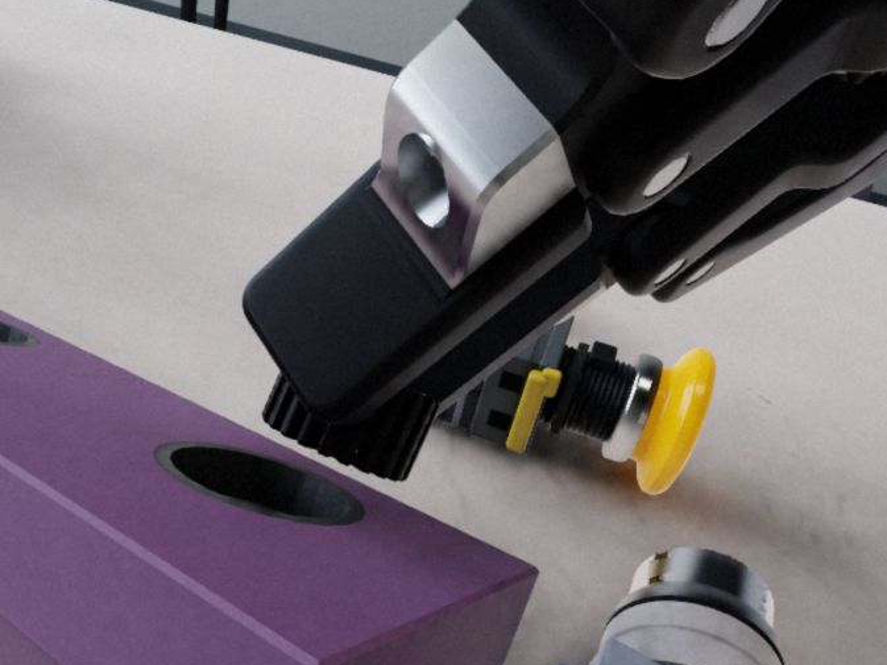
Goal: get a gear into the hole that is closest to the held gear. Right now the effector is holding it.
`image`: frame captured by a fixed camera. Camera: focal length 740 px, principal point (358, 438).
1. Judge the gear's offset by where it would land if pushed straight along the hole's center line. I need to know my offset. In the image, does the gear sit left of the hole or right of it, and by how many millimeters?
Right of it, 7.9 mm

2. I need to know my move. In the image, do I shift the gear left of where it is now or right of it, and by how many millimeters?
Left of it, 7.9 mm

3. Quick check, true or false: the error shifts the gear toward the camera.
False

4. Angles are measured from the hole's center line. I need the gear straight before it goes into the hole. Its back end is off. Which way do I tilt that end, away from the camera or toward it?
Toward the camera.

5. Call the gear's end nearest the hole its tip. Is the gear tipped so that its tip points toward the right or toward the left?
Its tip points toward the left.

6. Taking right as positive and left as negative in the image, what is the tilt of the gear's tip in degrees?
-6°
